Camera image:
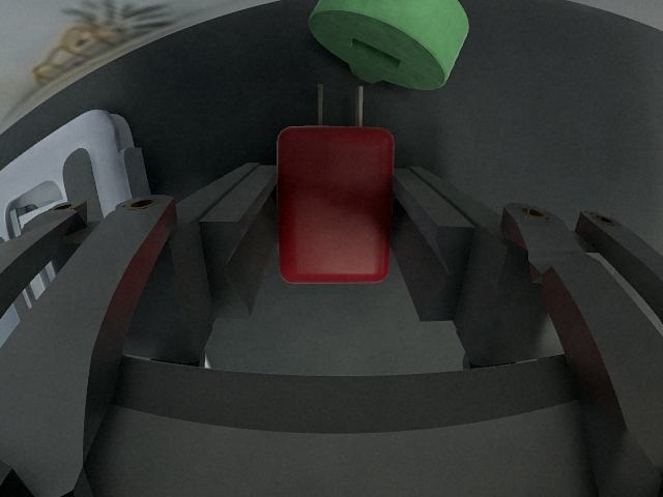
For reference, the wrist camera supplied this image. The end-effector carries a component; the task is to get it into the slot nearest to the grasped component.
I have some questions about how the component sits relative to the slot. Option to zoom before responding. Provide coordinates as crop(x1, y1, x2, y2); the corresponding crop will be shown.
crop(190, 20, 430, 260)
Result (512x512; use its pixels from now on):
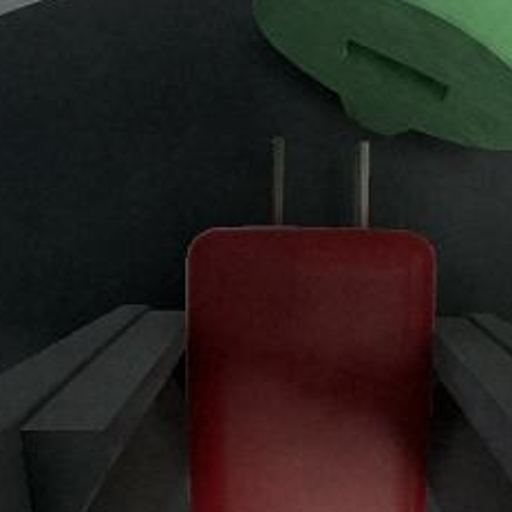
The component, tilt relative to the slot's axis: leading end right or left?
Left
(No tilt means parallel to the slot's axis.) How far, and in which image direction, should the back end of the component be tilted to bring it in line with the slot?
25° to the left
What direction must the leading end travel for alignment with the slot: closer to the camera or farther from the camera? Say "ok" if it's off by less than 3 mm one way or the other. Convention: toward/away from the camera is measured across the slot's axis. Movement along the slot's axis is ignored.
Closer
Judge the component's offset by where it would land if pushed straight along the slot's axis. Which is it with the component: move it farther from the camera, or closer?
Move it closer to the camera, 11 mm.
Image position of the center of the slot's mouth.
(396, 71)
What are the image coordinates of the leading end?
(319, 141)
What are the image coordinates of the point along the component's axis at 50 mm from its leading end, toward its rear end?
(316, 463)
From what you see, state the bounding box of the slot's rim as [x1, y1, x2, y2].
[342, 38, 453, 104]
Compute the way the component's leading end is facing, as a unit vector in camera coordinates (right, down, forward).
[0.01, -0.97, -0.26]
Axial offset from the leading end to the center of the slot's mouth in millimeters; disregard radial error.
12 mm
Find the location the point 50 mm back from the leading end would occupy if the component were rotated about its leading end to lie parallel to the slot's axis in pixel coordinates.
(183, 434)
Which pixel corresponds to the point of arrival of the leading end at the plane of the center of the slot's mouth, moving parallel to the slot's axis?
(352, 78)
